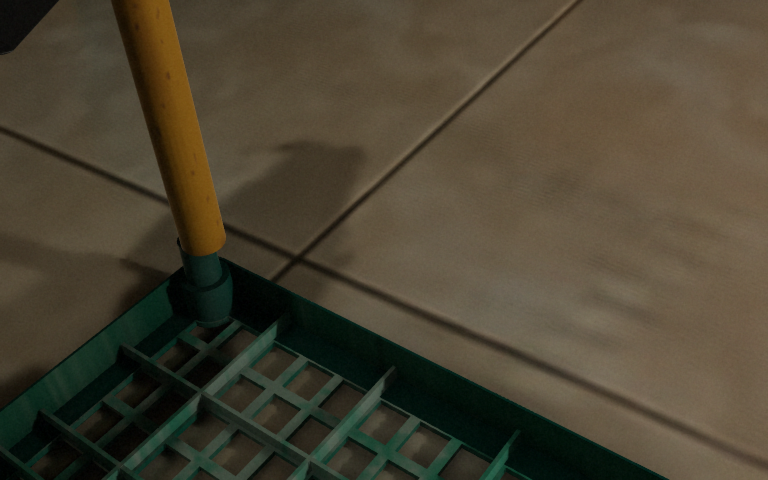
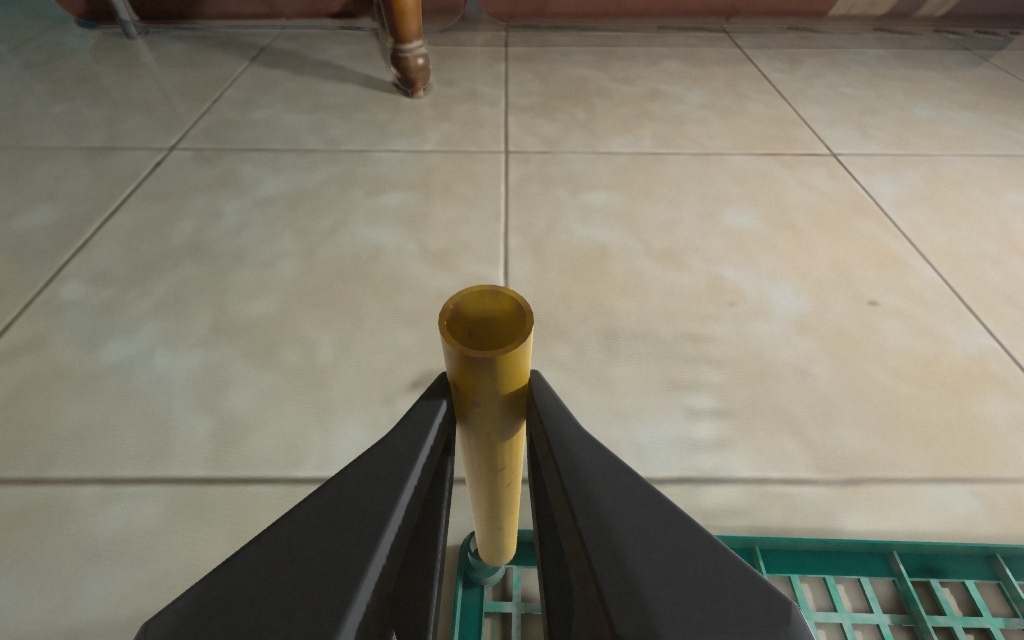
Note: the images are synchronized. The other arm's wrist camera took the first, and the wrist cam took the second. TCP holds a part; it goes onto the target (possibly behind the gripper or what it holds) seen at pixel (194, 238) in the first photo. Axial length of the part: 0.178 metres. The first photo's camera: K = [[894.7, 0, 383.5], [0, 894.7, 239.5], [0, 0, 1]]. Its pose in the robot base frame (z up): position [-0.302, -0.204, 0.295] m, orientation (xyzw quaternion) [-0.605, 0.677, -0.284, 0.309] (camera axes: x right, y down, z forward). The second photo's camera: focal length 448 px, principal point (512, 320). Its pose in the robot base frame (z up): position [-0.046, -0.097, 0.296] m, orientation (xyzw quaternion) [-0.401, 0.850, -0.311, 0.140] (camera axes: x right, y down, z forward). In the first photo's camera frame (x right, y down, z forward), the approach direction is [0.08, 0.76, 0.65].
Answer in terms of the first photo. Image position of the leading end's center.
(203, 241)
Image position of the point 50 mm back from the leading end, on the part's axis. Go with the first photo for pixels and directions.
(178, 146)
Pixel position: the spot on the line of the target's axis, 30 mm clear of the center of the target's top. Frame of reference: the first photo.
(179, 184)
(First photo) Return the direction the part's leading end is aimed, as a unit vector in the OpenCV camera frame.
[0.07, 0.76, 0.65]
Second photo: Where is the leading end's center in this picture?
(496, 545)
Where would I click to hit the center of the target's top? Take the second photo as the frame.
(481, 544)
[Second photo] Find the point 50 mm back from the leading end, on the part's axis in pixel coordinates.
(495, 514)
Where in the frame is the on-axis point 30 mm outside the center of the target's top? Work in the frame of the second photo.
(479, 527)
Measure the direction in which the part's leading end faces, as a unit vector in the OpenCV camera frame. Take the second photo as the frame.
[-0.01, 0.64, 0.76]
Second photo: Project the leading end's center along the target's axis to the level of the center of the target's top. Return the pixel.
(497, 546)
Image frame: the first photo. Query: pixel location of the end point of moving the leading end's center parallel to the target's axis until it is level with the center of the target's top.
(205, 245)
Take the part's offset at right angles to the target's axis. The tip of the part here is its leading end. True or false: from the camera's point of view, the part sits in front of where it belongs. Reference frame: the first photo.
True
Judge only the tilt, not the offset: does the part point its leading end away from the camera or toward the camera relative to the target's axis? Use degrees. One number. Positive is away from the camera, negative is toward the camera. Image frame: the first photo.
0.0
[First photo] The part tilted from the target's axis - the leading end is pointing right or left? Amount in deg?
left, 0.3°
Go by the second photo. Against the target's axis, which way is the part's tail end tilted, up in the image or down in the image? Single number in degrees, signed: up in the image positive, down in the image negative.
0.3
